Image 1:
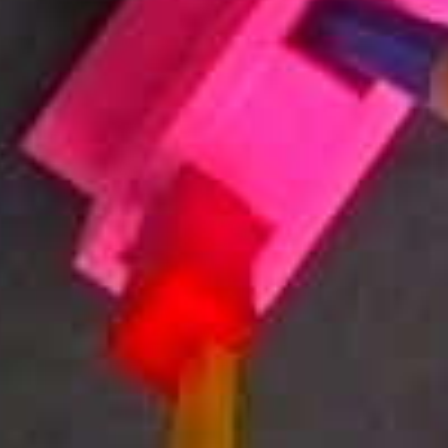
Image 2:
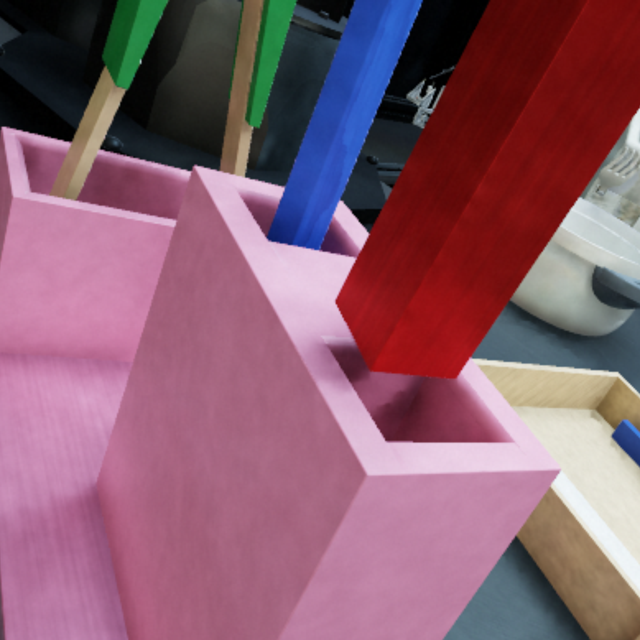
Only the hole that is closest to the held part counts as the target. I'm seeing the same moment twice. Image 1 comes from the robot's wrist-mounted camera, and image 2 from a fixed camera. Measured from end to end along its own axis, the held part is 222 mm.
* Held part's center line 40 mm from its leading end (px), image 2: (547, 84)
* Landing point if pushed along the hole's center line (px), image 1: (196, 209)
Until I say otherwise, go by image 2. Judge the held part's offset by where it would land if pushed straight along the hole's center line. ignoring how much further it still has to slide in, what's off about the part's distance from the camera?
it's too far
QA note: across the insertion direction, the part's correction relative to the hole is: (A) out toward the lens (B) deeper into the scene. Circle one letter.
A
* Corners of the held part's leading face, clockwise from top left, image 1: (188, 159), (253, 206), (205, 268), (141, 222)
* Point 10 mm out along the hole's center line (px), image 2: (447, 333)
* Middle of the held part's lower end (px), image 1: (197, 214)
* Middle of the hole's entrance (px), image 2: (417, 388)
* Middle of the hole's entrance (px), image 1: (197, 241)
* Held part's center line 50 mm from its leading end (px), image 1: (183, 314)
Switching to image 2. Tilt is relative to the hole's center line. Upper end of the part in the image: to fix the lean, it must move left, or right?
left
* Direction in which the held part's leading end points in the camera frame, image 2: [-0.46, 0.73, 0.50]
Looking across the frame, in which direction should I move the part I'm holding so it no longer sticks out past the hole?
To the right.
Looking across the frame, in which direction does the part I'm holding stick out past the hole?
To the left.
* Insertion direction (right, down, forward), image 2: [-0.42, 0.79, 0.44]
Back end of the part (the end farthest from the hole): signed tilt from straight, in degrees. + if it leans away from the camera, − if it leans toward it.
-4°
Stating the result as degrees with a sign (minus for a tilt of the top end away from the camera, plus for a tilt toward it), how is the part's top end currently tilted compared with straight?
+4°
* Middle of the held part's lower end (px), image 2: (394, 340)
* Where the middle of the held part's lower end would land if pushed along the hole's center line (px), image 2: (382, 365)
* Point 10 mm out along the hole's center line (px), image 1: (198, 254)
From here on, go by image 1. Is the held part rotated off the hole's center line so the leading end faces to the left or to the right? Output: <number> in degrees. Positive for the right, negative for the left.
+3
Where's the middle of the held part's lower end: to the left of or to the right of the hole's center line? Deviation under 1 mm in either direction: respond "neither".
neither
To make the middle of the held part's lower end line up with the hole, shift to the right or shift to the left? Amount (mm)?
0.0 mm
